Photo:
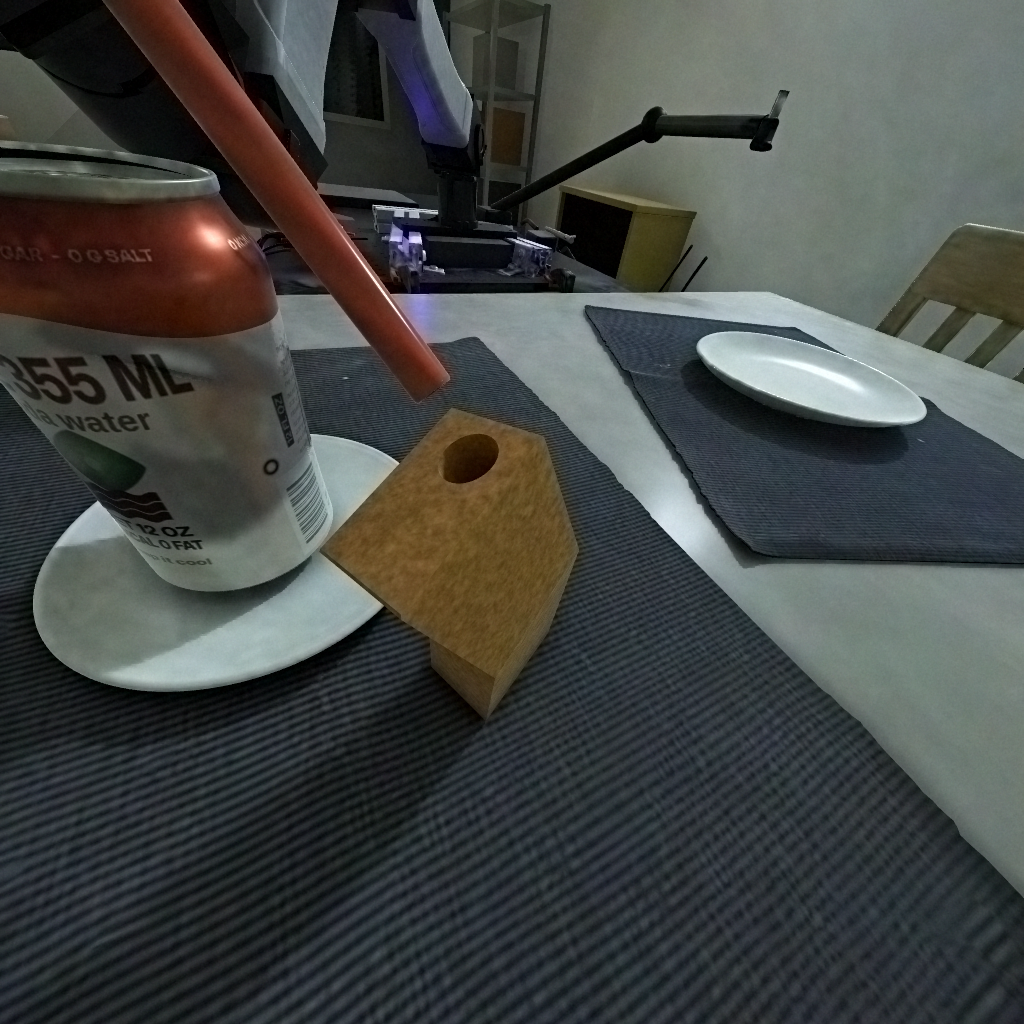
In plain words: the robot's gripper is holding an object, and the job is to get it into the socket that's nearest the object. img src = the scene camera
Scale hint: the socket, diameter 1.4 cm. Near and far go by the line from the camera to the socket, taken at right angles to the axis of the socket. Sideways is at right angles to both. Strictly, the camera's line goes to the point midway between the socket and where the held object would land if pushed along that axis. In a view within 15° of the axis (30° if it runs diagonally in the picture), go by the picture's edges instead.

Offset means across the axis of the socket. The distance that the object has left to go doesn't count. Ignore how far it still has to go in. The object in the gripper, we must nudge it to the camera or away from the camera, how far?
To the camera, 3.0 mm.
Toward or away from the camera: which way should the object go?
Toward the camera
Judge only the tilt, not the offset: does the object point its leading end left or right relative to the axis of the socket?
Right
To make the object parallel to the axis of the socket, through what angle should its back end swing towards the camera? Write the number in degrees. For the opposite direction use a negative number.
33.2
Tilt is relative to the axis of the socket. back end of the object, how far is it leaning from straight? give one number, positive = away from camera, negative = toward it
+33.2°
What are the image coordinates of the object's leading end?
(434, 391)
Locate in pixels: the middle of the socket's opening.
(467, 457)
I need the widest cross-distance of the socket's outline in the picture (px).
65 px
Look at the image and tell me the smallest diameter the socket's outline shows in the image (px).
44 px
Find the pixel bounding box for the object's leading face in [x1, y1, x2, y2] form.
[416, 378, 451, 404]
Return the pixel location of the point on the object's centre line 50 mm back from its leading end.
(214, 98)
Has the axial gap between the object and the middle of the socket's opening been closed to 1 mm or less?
No
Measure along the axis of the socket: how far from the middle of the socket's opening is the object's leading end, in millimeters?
15.8 mm
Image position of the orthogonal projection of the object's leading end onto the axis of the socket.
(435, 401)
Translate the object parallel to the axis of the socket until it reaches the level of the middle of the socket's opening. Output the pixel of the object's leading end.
(465, 448)
